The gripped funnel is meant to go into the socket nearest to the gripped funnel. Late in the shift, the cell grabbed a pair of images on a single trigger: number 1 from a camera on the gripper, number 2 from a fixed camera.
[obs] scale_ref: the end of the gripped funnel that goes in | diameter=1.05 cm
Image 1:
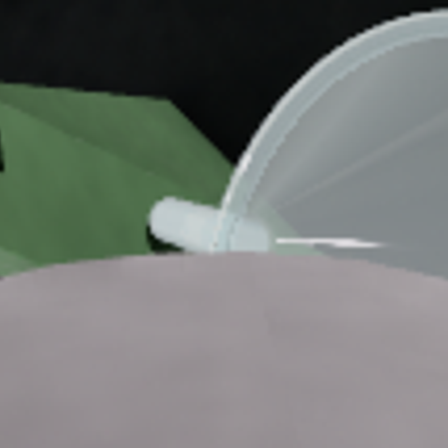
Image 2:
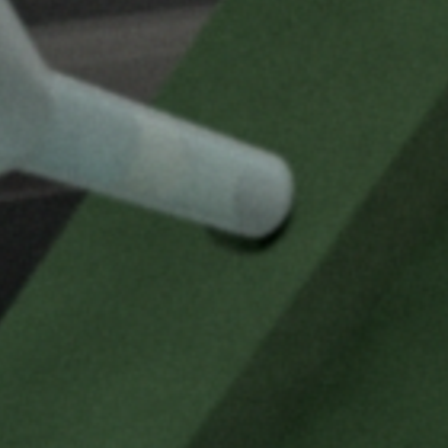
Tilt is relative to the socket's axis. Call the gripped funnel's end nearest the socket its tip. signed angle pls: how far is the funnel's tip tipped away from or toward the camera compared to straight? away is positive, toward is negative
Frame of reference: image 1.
+7°
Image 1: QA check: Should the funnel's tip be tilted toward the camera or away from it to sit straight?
The tip should be tilted 7° toward the camera.
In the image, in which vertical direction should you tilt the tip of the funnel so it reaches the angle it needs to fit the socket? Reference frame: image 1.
Down
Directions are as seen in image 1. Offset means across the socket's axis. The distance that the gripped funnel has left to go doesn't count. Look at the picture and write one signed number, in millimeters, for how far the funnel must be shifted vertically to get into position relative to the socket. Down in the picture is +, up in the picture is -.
+3 mm
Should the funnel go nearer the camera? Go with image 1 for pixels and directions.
No
